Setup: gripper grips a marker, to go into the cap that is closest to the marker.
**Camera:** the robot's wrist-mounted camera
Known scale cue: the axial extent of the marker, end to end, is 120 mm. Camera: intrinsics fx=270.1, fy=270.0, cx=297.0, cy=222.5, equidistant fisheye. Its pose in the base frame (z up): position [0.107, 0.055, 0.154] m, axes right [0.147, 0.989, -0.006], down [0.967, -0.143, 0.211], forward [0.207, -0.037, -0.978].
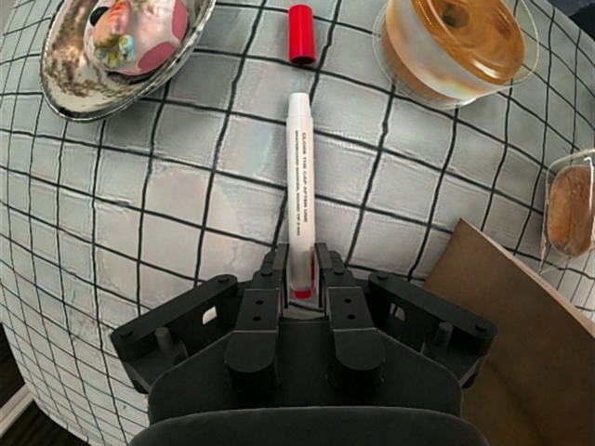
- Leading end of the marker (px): (299, 95)
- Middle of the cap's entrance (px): (302, 60)
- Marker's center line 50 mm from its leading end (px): (300, 181)
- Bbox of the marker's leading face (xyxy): [289, 92, 308, 97]
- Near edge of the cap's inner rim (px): (302, 56)
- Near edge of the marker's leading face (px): (298, 92)
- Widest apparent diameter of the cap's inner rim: 23 px
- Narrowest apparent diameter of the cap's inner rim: 8 px
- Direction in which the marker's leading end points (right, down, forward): [-0.02, -0.99, -0.17]
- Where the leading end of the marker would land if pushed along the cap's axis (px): (297, 60)
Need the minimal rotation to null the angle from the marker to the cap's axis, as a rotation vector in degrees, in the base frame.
[0, 3, 1]
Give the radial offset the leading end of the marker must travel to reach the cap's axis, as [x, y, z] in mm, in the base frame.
[0.3, 2.7, 0.0]
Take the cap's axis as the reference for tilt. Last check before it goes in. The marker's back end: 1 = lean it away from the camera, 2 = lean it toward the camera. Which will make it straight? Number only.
1
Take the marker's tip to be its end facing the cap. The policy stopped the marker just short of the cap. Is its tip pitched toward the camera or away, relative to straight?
Its tip is pitched away from the camera.
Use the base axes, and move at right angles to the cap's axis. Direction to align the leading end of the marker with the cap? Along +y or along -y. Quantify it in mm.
+y, 2.7 mm
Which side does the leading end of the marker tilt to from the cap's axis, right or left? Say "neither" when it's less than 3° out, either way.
neither
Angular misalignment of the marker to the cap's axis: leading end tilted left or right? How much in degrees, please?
Right, 1°
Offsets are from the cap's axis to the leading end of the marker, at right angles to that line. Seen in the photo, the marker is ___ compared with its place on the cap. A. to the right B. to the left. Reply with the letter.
B
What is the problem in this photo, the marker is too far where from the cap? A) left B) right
A
